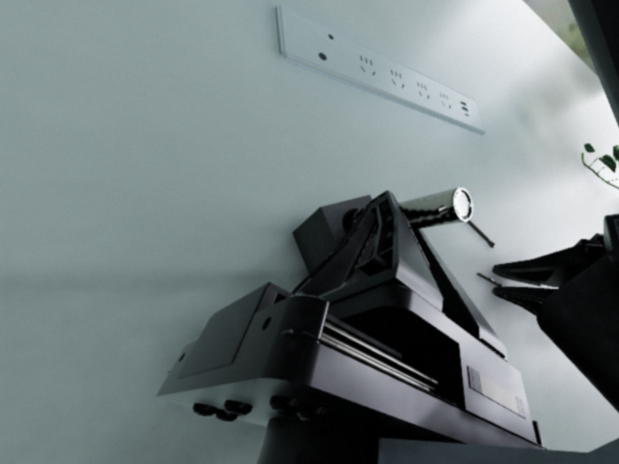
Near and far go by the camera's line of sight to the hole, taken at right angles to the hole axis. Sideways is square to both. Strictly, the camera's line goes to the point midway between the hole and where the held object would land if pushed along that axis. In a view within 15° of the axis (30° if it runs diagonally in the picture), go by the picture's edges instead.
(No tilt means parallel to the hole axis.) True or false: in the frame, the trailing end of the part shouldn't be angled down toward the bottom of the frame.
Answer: True
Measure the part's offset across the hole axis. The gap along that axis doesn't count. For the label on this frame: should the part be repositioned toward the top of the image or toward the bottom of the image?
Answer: Top
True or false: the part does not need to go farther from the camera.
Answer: True
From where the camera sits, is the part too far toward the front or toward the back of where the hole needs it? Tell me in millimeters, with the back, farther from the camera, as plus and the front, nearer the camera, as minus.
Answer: +2 mm
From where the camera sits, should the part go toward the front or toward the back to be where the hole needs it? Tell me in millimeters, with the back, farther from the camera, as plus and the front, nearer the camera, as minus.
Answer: -2 mm
